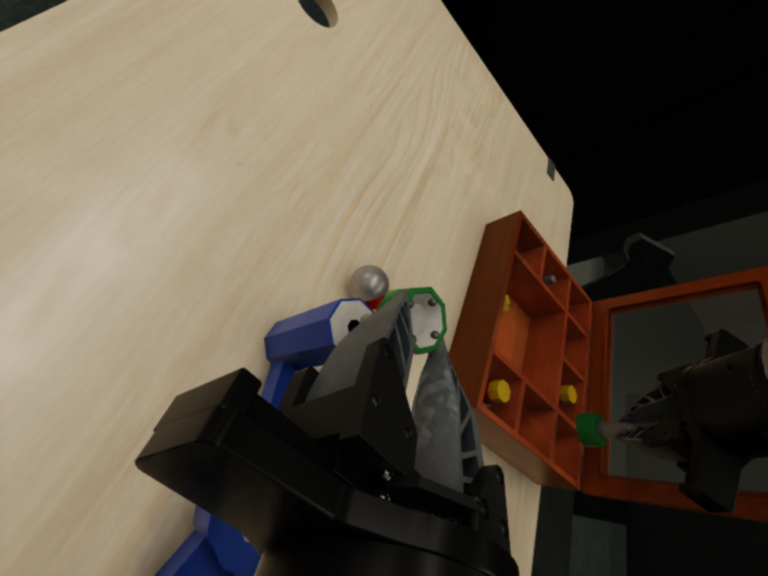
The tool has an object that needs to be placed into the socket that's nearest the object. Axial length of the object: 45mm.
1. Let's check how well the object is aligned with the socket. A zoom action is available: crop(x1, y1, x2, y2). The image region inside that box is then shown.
crop(300, 280, 400, 380)
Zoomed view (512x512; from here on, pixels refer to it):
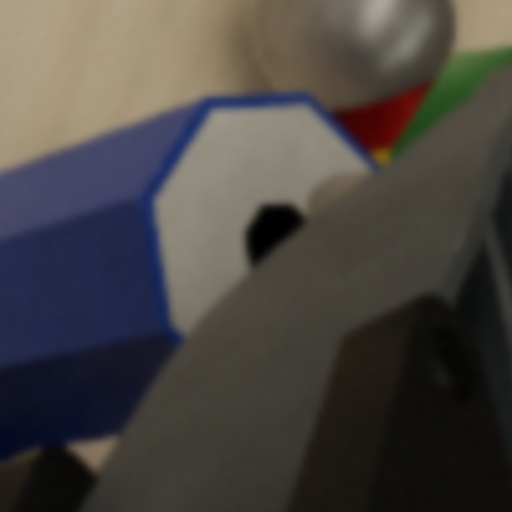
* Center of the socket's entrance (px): (283, 248)
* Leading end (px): (325, 208)
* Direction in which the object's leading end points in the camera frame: [-0.67, 0.07, 0.74]
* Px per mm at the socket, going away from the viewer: 7.0
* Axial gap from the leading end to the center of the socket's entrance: 16.6 mm
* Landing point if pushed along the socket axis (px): (235, 232)
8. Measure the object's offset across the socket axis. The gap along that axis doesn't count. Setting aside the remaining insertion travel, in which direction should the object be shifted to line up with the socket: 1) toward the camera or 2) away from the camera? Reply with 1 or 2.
2
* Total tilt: 9°
